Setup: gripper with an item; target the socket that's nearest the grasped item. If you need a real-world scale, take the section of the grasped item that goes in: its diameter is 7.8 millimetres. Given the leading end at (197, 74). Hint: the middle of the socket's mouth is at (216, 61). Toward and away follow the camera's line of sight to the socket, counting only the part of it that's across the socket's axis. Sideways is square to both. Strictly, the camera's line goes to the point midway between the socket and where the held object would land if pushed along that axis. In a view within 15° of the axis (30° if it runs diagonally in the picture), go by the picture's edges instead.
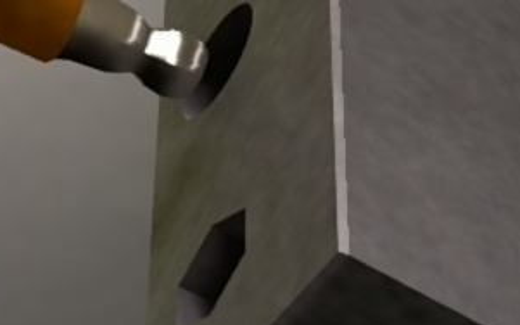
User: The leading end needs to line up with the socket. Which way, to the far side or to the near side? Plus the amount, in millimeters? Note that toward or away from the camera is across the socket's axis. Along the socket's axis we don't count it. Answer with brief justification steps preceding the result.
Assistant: Leading end at (197, 74), socket at (216, 61)
Gap along the axis ≈ 2.5 mm
Pushed straight in, it lands at (223, 88)
Its miss has a component of 19.2 px to the near side
Scale that way ≈ 3.88 px/mm
Offset = 19.2 / 3.88 = 4.9 mm
Final answer: far side, 4.9 mm

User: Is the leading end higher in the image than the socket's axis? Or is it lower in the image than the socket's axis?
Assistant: lower

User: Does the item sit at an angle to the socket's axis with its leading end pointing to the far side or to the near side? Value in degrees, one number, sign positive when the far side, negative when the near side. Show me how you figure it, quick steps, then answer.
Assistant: If it were straight, the item would be seen about 73° from end-on
It's seen about 76° from end-on
Its rear end leans 76 - 73 = 3° to the far side, so its leading end points to the near side
Final answer: -3

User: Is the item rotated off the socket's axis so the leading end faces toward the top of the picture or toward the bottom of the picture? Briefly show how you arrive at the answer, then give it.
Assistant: Leading end at (197, 74)
10 mm back along its center line: (81, 23)
If it were straight, that would be at (87, 14)
The difference has a component of 11.0 px toward the bottom of the picture
At about 13.49 px/mm, that's 11.0 / 13.49 = 0.8 mm
Its rear end leans asin(0.8 / 10) = 5° that way, so its leading end points toward the top of the picture
Final answer: up
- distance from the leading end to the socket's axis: 5.2 mm
